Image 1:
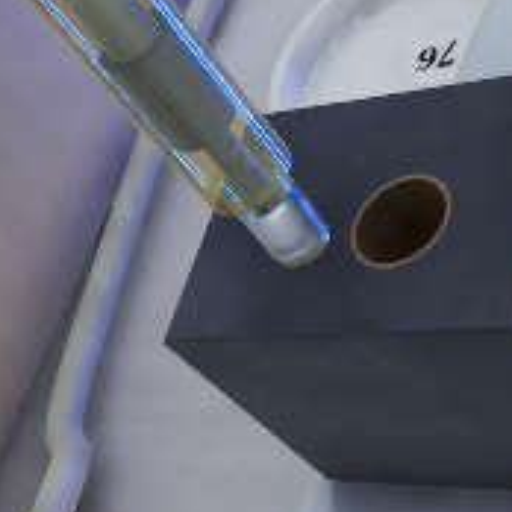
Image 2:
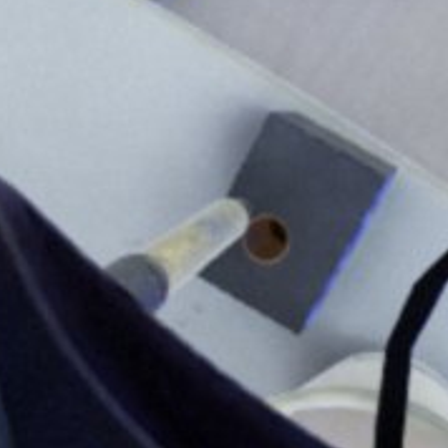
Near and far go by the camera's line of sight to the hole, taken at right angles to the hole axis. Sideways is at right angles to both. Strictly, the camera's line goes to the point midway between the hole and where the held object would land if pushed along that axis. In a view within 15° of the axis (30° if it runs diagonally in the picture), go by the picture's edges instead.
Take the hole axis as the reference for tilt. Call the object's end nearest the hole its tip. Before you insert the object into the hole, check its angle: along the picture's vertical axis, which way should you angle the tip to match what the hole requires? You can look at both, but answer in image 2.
Down

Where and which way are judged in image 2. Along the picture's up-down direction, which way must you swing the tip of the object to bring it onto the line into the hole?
Downward

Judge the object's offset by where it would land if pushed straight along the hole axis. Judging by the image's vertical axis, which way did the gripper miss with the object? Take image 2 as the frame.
Up

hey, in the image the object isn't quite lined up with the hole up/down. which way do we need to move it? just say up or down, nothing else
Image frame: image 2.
down

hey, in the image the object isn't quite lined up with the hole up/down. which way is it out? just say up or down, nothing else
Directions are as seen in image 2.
up

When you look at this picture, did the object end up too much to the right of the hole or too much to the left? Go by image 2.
left

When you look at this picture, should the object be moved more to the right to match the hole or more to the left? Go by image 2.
right

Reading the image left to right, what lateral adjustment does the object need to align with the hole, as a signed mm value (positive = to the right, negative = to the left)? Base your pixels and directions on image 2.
+5.1 mm
